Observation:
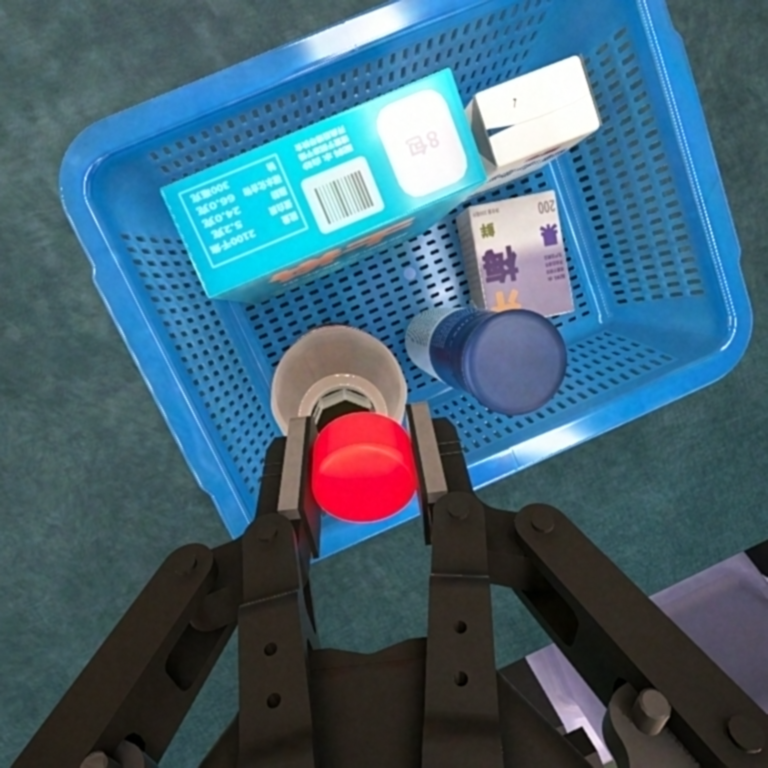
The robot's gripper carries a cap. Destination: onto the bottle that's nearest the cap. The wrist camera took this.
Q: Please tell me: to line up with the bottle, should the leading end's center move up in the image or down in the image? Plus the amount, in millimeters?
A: 2.2 mm up
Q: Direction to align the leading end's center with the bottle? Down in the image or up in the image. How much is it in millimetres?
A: 2.2 mm up
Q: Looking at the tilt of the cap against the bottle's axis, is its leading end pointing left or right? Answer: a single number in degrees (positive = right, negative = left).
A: 1.2
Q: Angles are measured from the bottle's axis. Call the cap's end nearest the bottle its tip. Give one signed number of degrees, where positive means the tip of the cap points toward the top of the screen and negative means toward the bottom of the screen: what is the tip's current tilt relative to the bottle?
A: 25.1
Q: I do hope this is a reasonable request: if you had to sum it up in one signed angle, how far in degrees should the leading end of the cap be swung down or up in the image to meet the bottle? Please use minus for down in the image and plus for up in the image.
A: -25.1°
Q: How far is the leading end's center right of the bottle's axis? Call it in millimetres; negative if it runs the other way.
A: 4.4
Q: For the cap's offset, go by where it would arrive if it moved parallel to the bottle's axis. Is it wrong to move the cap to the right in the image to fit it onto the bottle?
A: Yes
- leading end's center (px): (362, 449)
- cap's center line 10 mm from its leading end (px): (364, 472)
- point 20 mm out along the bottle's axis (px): (348, 447)
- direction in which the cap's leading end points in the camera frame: [-0.08, -0.55, 0.83]
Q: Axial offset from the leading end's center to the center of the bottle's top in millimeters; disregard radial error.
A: Unclear from nearly end-on: roughly 1 to 20 mm. A side view would help.
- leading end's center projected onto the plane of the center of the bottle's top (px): (359, 437)
